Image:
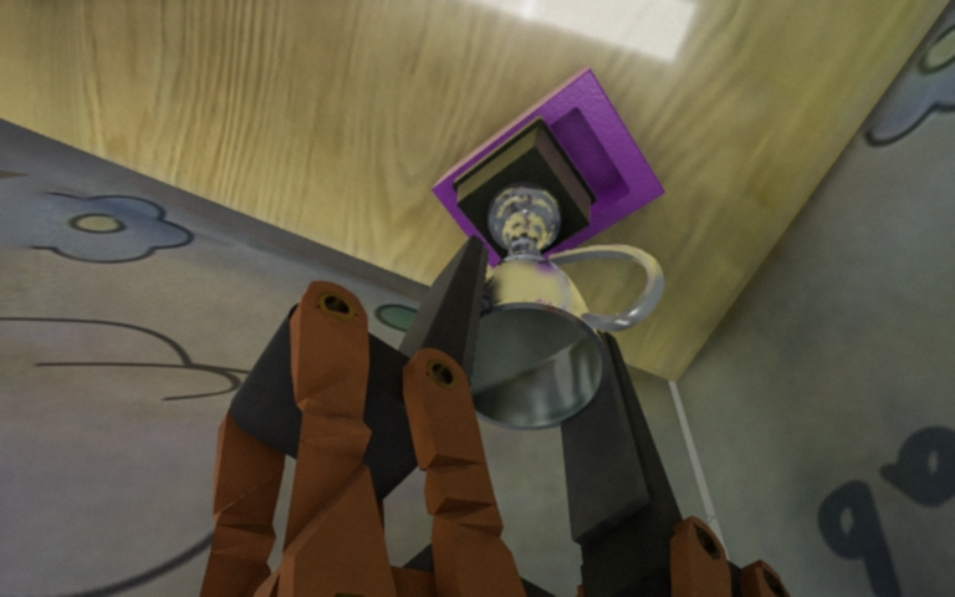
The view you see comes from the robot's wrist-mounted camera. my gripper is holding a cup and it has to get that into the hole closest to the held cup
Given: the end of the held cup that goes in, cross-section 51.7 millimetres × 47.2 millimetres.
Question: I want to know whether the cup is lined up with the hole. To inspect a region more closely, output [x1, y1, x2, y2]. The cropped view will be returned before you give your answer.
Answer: [350, 50, 820, 520]
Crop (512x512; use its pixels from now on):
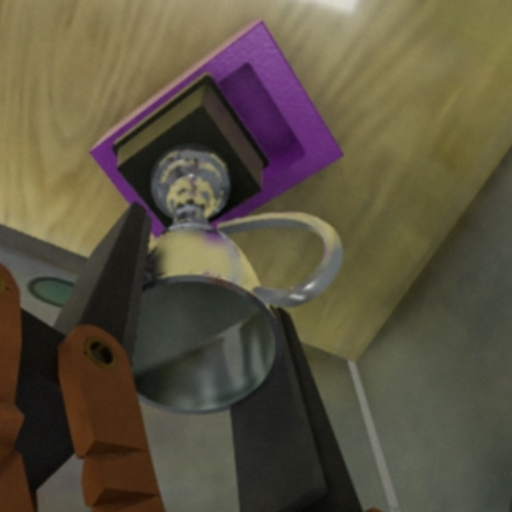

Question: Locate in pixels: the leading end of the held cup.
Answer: (190, 150)

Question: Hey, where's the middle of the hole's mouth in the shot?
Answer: (226, 144)

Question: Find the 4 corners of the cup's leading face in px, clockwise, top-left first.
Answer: (112, 142), (208, 69), (269, 158), (175, 219)

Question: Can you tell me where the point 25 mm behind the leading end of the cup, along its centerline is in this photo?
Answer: (189, 170)

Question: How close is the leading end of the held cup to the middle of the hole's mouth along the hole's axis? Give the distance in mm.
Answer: Hard to tell when looking along the axis: about 4 to 32 mm. A look from the side would settle it.

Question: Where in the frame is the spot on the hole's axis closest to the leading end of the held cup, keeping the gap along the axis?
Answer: (225, 159)

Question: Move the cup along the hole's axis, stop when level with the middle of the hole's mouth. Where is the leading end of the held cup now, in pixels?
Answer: (194, 135)

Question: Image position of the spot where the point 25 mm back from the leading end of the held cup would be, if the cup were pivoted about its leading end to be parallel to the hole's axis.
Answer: (185, 166)

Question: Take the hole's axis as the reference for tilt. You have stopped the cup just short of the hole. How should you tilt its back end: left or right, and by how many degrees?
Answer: Left, 4°

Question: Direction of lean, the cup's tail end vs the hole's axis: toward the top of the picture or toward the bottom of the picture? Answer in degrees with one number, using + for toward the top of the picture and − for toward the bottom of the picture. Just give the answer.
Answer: -4

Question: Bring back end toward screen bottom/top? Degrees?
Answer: Toward screen top, 4°

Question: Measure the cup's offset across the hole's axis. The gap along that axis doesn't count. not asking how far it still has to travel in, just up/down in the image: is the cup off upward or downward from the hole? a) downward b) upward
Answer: b
